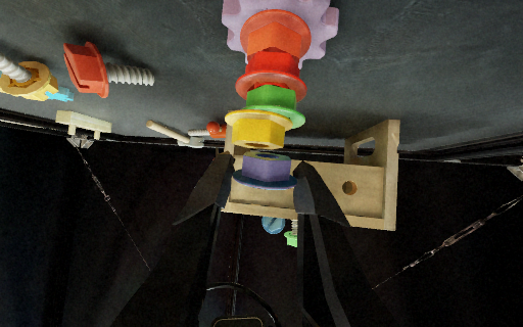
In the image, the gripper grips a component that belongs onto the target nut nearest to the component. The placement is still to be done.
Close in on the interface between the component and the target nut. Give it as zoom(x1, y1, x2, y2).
zoom(190, 100, 330, 240)
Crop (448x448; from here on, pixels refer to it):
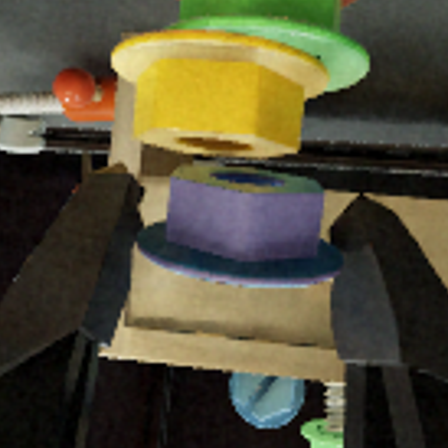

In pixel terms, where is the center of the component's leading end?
x=247, y=177

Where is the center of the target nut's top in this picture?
x=214, y=145

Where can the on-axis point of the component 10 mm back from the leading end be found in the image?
x=241, y=236

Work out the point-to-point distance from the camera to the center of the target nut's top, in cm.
8.8 cm

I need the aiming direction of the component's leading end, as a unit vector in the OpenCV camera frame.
[0.11, -0.97, -0.20]

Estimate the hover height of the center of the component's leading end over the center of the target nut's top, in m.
0.004 m

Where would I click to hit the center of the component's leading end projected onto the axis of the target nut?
x=211, y=172

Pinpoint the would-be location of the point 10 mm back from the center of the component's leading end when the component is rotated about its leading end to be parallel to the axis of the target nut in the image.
x=242, y=238

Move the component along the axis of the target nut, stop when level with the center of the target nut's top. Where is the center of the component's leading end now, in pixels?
x=250, y=151

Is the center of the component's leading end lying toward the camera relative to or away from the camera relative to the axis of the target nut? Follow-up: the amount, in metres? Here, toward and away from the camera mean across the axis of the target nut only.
Hard to tell from this view: probably between 0.003 m toward and 0.012 m away. A closer look or another angle would help.

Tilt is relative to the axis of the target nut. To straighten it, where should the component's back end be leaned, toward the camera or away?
It should be leaned toward the camera.
